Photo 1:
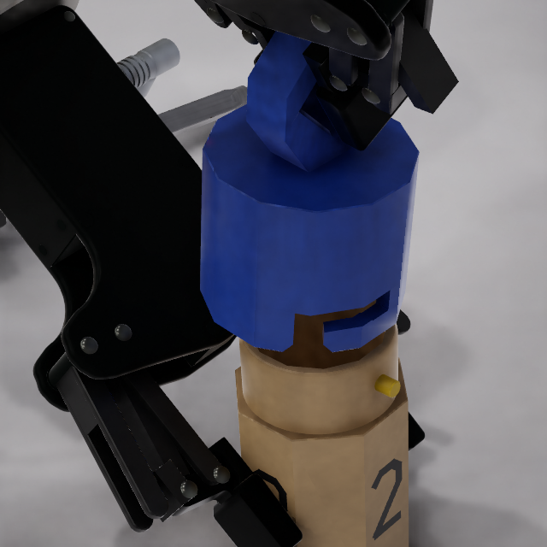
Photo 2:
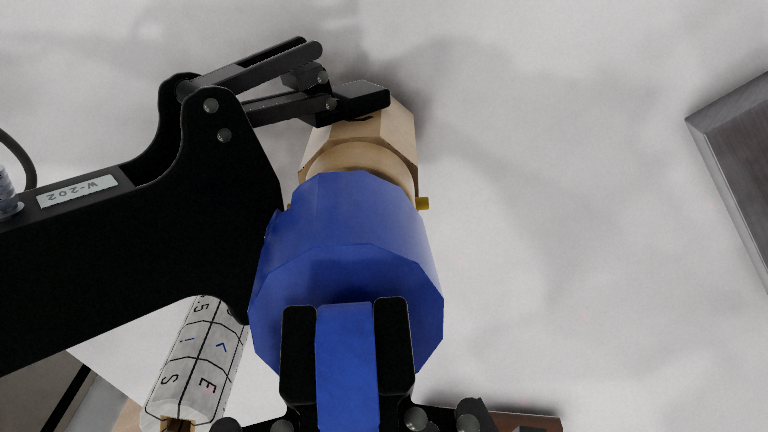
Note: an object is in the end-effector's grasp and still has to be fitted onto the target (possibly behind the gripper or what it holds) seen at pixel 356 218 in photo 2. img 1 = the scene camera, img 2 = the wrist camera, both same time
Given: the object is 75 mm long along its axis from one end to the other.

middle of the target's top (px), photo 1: [318, 326]
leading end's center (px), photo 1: [302, 291]
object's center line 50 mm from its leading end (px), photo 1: [313, 115]
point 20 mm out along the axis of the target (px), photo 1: [315, 259]
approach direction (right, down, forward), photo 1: [0.04, 0.81, 0.58]
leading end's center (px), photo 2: [346, 240]
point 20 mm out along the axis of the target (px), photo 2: [353, 254]
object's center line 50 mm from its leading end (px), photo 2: [348, 352]
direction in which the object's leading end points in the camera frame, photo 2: [-0.07, -0.48, 0.87]
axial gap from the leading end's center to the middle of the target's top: 10 mm
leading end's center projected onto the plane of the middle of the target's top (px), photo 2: [348, 223]
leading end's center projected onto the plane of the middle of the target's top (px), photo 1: [304, 324]
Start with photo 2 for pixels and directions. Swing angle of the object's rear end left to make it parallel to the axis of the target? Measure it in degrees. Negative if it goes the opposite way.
4
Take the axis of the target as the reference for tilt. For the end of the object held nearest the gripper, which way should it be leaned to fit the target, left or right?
left
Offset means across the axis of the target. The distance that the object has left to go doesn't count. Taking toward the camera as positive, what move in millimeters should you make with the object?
2 mm
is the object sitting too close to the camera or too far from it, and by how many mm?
too far from the camera, 2 mm
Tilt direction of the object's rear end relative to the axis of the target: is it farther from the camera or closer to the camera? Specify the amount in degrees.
closer, 3°
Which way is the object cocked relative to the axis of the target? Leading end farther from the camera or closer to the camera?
farther
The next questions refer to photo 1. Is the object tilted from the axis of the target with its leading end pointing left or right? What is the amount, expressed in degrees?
left, 5°
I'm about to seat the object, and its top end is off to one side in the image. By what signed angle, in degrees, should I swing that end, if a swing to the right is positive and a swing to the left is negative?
-5°
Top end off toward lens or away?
toward
